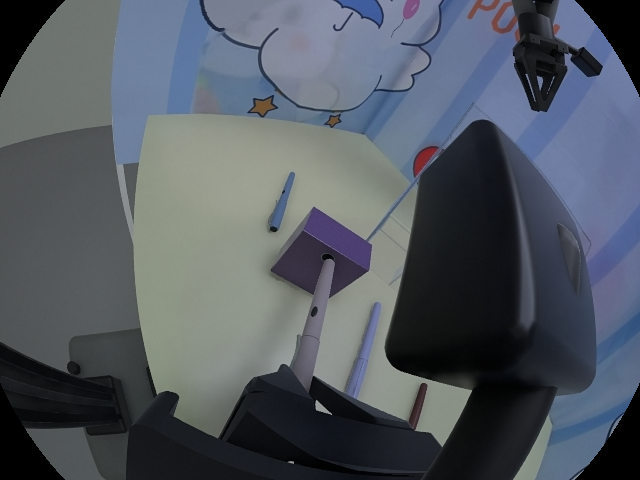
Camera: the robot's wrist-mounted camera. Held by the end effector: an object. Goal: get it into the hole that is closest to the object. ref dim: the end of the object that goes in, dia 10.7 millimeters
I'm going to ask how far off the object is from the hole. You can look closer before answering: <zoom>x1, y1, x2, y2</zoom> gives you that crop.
<zoom>290, 230, 390, 330</zoom>
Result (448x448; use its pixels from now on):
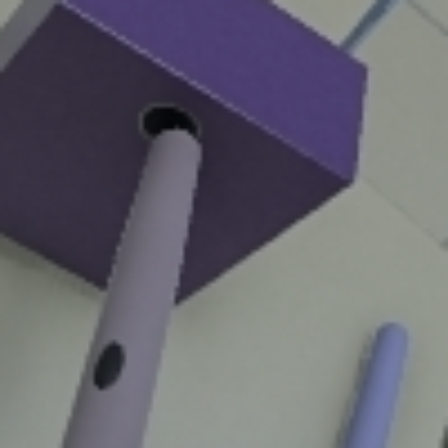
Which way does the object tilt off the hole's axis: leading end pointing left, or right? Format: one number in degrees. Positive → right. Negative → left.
-1.0
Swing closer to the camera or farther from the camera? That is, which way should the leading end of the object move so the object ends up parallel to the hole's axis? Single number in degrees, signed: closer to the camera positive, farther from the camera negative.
10.1
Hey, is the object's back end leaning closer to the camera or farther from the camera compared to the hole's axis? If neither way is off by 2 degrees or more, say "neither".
Closer
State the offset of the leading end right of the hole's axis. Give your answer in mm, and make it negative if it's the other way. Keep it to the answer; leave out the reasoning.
2.6
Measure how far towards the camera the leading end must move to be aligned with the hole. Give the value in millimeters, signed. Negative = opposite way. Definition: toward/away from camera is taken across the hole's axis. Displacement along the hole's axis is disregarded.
-4.1
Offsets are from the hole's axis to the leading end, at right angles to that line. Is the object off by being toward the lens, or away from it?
Toward the lens, 4.1 mm.
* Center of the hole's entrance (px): (169, 126)
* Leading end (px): (177, 144)
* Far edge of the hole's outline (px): (164, 144)
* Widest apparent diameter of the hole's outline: 57 px
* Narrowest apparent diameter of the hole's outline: 38 px
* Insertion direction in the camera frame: [0.23, -0.66, 0.71]
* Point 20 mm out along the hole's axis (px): (148, 199)
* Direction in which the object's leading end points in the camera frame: [0.18, -0.54, 0.82]
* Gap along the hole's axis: 7.6 mm
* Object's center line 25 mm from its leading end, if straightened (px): (150, 241)
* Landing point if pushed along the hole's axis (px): (185, 117)
